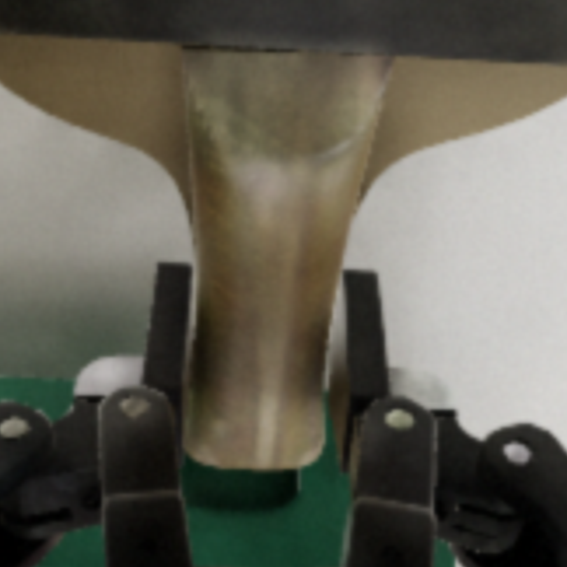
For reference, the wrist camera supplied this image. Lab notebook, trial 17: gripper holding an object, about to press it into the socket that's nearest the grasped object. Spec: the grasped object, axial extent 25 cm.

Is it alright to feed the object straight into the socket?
No. Tilt the object's back end 12° toward the viewer, pivoting on its leading end. Move the object 3.3 mm to the left and 0.6 mm toward the viewer. Then slide it straight in.
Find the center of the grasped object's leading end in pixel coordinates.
(250, 433)
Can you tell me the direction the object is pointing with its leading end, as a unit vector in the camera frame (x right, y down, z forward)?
[-0.08, 0.58, 0.81]
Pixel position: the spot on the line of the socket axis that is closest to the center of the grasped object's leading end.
(235, 434)
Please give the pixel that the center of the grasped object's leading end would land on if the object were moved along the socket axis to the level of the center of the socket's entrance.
(246, 464)
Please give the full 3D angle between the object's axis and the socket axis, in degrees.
12
